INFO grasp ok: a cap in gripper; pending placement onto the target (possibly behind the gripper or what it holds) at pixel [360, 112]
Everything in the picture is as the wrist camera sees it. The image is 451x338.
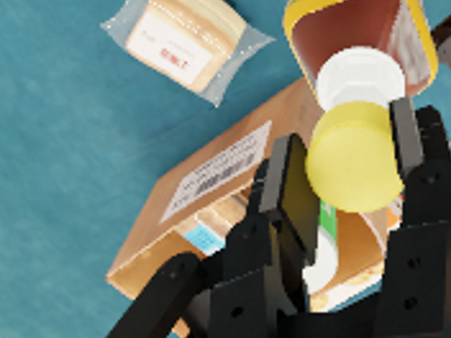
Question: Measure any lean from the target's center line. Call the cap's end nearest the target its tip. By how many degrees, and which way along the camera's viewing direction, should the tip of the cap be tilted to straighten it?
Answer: 8° toward the camera

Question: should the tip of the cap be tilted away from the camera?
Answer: no

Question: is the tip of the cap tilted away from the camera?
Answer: yes

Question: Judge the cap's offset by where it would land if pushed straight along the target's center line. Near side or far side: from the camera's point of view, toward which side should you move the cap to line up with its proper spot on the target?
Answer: Near side

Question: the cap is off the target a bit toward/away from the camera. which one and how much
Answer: away, 2 mm
